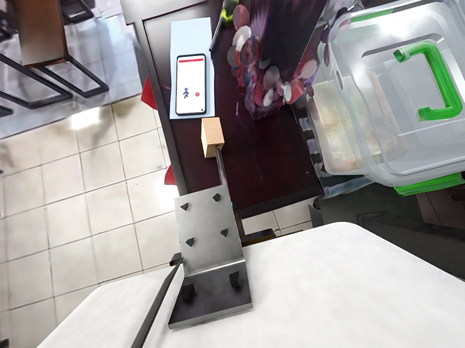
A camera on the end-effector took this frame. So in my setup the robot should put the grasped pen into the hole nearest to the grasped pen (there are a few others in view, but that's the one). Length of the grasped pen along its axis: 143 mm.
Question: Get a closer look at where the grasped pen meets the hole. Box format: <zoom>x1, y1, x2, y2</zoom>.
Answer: <zoom>170, 100, 270, 200</zoom>
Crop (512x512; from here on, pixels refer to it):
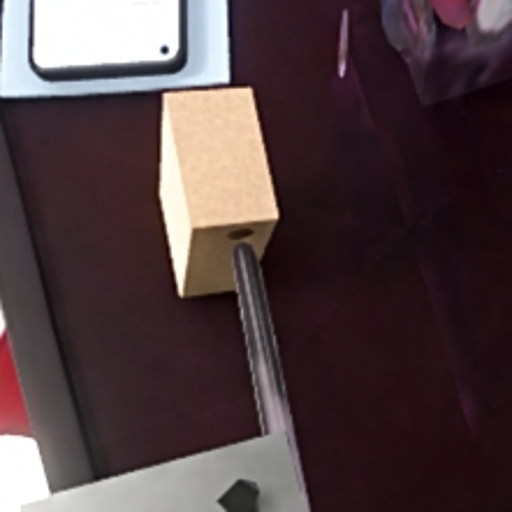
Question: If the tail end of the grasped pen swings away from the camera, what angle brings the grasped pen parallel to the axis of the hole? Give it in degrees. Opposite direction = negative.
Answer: +25
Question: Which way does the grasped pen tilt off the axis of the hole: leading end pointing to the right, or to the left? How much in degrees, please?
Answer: right, 1°
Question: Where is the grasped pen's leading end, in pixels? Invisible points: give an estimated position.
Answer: x=243, y=249
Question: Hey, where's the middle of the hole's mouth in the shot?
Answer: x=240, y=234
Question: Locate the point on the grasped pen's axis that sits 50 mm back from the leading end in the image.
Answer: x=265, y=364
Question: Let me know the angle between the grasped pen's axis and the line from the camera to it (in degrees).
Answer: 46°
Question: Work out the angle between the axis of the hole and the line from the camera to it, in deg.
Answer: 69°
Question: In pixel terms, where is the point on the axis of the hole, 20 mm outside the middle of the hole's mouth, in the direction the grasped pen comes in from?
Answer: x=251, y=288
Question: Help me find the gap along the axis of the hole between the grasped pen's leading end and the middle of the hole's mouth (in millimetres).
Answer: 5.9 mm
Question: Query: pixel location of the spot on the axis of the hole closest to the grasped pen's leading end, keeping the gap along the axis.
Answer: x=243, y=249
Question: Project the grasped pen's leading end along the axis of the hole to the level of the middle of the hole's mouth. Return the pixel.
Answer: x=239, y=233
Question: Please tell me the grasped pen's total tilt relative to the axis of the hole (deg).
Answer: 25°
